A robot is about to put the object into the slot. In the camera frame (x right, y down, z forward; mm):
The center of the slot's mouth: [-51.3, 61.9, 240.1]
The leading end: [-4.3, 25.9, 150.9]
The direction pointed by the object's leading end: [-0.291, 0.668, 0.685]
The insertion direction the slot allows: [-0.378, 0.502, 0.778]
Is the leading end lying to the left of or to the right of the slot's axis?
right
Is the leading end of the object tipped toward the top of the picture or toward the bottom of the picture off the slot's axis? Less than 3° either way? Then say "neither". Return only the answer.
down
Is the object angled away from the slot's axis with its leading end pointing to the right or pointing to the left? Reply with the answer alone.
right
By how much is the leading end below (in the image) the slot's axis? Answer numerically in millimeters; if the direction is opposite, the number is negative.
18.2
